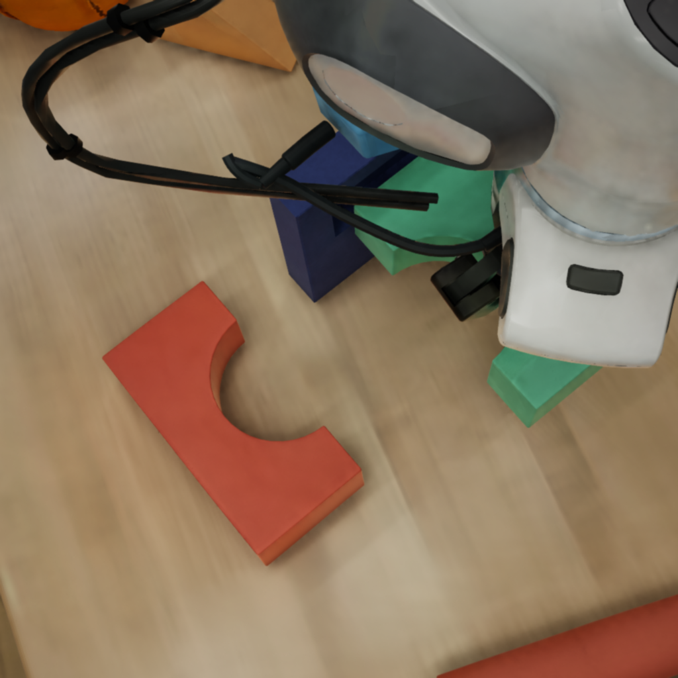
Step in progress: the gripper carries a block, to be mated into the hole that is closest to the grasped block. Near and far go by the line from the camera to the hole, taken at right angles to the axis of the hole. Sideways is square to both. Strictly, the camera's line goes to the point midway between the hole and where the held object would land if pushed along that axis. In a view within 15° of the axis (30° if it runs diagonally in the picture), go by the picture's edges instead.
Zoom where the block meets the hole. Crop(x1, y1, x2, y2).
crop(250, 50, 640, 440)
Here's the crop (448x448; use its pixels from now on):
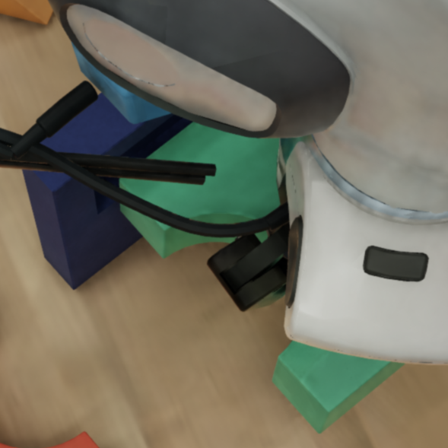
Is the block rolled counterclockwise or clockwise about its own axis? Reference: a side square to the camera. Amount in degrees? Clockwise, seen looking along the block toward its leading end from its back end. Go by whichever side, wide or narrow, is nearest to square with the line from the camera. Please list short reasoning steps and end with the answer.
Across its leading end, its midline runs from (117, 193) to (233, 105)
Square to the camera, that would run from (121, 201) to (232, 97)
So it's rolled about 18° clockwise
So: 18 degrees clockwise
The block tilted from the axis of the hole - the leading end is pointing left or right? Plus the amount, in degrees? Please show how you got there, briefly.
Leading end at (176, 149)
50 mm back along its center line: (242, 221)
If it were straight, that would be at (243, 218)
The difference has a component of 2.1 px left
At about 2.08 px/mm, that's 2.1 / 2.08 = 1.0 mm
Its back end leans asin(1.0 / 50) = 1° that way, so its leading end points right
So: 1 degree right
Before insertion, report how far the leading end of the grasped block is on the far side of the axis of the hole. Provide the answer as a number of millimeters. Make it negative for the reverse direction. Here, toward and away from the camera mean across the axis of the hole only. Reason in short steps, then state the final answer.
Leading end at (176, 149), hole at (156, 149)
Gap along the axis ≈ 1.7 mm
Pushed straight in, it lands at (174, 147)
Its miss has a component of 10.8 px to the far side
Scale that way ≈ 0.75 px/mm
Offset = 10.8 / 0.75 = 14.4 mm
So: 14.4
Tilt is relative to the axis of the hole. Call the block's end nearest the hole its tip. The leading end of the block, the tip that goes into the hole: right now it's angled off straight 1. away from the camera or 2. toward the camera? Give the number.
2
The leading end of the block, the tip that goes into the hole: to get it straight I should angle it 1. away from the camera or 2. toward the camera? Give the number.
1
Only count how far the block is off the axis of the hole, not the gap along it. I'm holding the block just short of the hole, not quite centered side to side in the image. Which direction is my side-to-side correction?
Leftward.
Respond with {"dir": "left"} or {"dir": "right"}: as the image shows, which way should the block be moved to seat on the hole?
{"dir": "left"}
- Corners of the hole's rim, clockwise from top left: (91, 177), (217, 81), (216, 123), (97, 214)
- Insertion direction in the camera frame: [-0.63, -0.71, 0.31]
